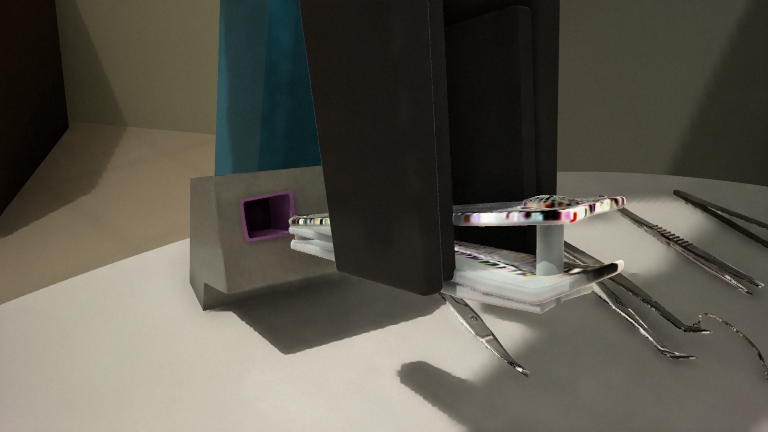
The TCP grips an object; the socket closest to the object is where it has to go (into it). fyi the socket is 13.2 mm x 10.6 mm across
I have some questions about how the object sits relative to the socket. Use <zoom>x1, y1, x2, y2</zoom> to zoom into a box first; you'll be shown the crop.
<zoom>220, 170, 350, 300</zoom>
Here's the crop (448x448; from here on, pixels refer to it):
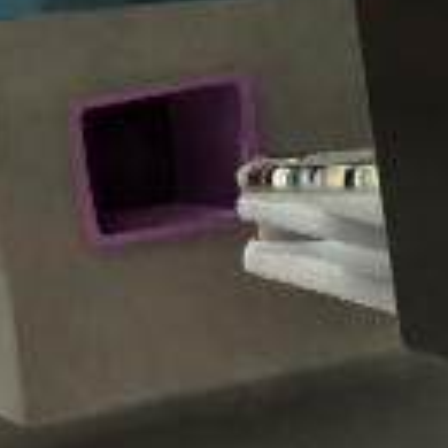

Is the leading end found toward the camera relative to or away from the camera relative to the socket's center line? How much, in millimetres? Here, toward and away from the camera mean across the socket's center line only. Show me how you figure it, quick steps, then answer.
Leading end at (270, 206), socket at (168, 157)
Gap along the axis ≈ 18.8 mm
Pushed straight in, it lands at (172, 193)
Its miss has a component of 7.9 px away from the camera
Scale that way ≈ 12.21 px/mm
Offset = 7.9 / 12.21 = 0.6 mm
Answer: away, 0.6 mm

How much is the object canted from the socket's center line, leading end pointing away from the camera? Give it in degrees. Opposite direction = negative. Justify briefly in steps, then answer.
If it were straight, the object would be seen about 24° from end-on
It's seen about 30° from end-on
Its tail end leans 30 - 24 = 6° away from the camera, so its leading end points toward the camera
Answer: -6

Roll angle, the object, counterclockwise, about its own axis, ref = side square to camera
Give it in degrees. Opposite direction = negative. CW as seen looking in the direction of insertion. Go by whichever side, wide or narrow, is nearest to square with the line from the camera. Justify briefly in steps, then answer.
Across its leading end, its midline runs from (267, 152) to (274, 259)
Square to the camera, that would run from (276, 152) to (264, 259)
So it's rolled about 11° counterclockwise
Answer: 11
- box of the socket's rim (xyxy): [78, 81, 254, 237]
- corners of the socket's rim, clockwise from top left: (78, 100), (239, 81), (254, 212), (95, 237)
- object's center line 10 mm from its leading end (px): (346, 214)
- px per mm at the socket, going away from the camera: 12.2
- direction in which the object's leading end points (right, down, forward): [-0.62, -0.03, 0.78]
